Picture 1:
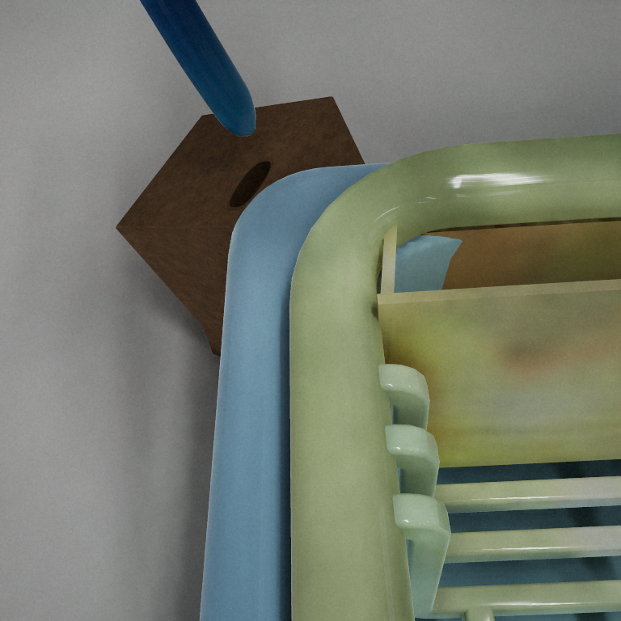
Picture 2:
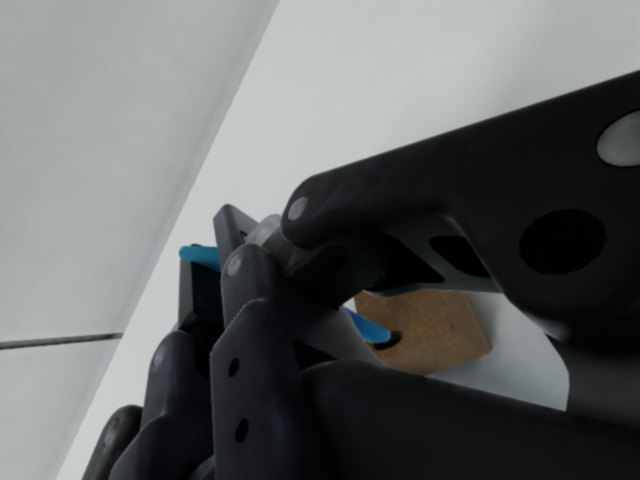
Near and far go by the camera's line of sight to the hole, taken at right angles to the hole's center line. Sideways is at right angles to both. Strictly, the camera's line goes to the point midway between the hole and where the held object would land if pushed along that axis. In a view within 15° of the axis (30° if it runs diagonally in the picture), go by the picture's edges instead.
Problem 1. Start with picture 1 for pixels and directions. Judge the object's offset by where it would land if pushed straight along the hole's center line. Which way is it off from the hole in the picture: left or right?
Right
